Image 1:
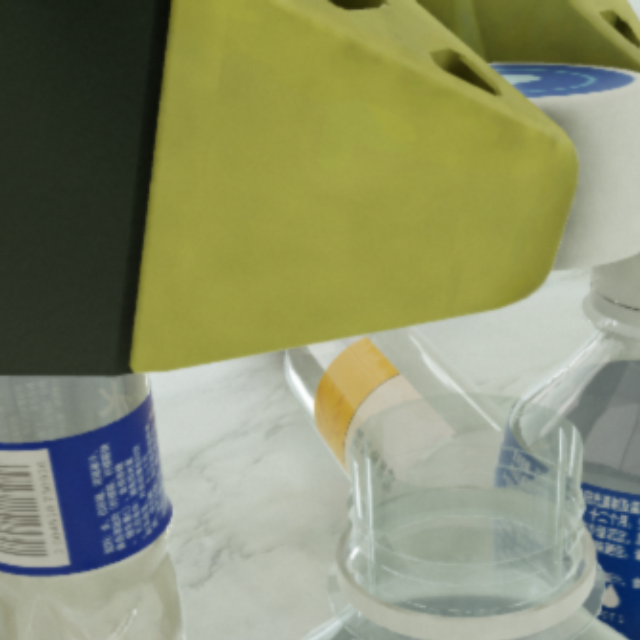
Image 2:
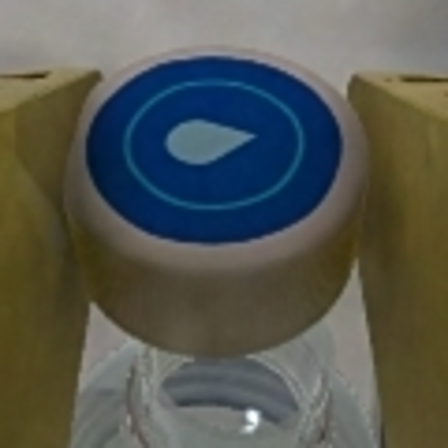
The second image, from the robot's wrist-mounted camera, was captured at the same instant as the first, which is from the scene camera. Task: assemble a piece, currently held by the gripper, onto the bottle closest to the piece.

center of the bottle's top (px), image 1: [464, 441]
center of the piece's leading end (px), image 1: [502, 233]
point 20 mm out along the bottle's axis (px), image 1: [465, 270]
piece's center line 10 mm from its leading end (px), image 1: [506, 134]
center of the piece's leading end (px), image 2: [215, 234]
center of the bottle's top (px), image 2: [239, 351]
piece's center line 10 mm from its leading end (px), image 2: [214, 175]
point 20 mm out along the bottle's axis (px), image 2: [255, 266]
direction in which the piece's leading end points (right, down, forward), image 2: [-0.02, 0.76, 0.65]
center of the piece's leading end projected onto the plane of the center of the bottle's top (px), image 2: [204, 335]
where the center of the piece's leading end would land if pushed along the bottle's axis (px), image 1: [499, 428]

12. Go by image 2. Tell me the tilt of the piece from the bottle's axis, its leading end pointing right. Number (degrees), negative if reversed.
+4

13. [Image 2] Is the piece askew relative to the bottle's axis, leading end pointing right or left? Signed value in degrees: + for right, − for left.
+4

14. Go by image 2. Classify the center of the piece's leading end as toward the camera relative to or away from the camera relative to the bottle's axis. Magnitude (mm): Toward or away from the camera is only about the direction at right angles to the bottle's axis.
1.6 mm away

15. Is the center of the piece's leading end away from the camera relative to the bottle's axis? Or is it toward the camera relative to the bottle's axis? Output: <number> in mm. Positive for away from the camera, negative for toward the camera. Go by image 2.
+1.6

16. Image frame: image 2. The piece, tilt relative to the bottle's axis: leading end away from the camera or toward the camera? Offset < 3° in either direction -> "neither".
neither

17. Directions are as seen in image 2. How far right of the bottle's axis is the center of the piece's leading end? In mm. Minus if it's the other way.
-4.9

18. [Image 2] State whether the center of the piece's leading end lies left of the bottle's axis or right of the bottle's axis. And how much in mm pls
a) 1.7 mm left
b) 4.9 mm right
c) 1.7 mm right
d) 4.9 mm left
d

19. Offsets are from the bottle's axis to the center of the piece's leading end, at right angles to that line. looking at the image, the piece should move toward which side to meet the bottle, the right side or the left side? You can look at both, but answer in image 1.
the left side
